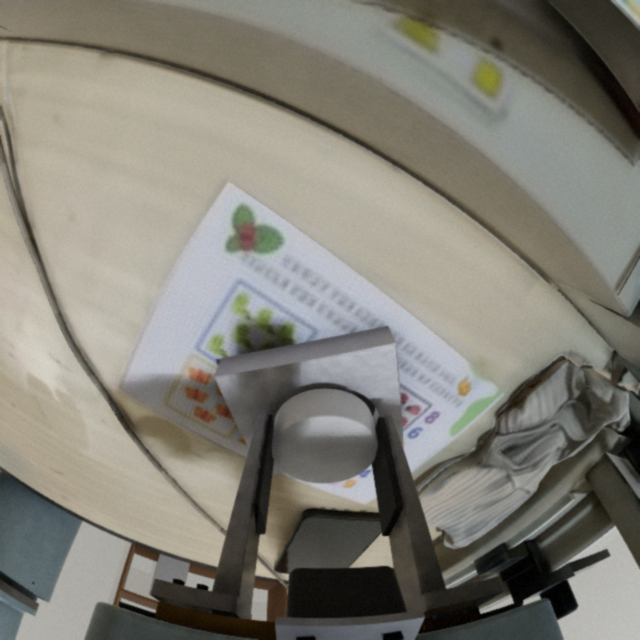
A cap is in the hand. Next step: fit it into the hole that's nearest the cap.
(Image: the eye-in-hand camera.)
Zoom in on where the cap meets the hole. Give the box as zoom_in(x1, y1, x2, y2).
zoom_in(220, 330, 400, 510)
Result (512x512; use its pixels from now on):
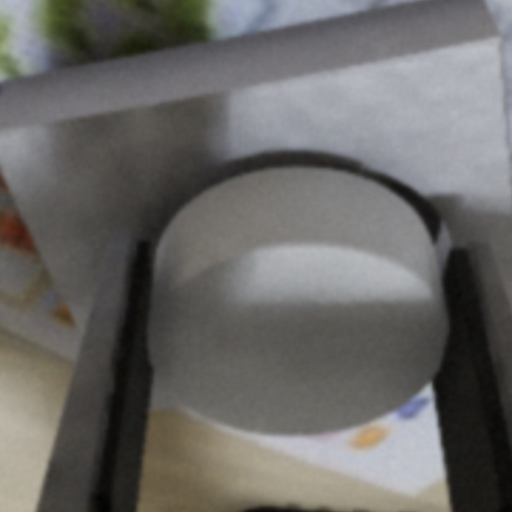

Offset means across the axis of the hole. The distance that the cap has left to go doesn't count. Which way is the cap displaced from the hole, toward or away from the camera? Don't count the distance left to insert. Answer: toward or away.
toward

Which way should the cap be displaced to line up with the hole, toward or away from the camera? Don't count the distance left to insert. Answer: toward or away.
away
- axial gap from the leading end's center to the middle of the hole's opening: 5.4 mm
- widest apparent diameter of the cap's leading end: 279 px
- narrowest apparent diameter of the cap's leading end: 194 px
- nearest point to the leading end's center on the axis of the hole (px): [315, 291]
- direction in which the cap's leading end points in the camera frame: [-0.02, -0.44, 0.90]
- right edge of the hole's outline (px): [451, 258]
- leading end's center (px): [295, 274]
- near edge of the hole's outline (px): [306, 164]
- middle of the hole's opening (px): [313, 272]
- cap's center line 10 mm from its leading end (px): [297, 313]
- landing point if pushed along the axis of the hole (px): [294, 255]

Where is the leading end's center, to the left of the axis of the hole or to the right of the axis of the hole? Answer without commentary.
left

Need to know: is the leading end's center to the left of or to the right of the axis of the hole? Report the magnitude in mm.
left, 3.5 mm
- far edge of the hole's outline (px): [319, 358]

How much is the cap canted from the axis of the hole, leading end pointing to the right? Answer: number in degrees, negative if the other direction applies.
1
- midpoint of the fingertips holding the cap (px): [298, 299]
